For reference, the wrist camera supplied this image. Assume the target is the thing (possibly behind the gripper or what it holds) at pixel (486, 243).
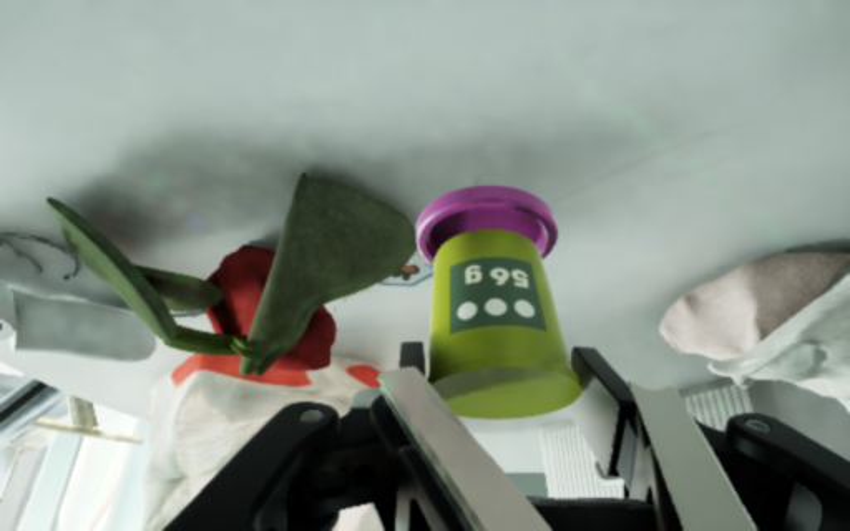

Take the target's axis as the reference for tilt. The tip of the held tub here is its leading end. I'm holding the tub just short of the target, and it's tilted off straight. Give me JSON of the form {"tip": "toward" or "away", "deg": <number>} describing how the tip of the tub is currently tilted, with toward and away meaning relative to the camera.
{"tip": "away", "deg": 2}

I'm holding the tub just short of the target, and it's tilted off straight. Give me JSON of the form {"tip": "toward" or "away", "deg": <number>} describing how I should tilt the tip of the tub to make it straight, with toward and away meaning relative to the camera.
{"tip": "toward", "deg": 2}

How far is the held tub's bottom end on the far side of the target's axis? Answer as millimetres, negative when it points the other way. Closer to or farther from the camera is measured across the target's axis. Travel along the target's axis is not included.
0
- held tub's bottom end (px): (486, 259)
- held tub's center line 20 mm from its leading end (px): (489, 309)
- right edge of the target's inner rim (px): (547, 241)
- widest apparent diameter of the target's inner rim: 120 px
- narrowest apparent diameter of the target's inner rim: 65 px
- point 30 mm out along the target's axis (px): (489, 320)

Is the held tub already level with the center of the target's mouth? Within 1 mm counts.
no
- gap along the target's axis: 6 mm
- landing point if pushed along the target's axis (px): (486, 244)
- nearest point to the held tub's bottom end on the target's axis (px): (486, 258)
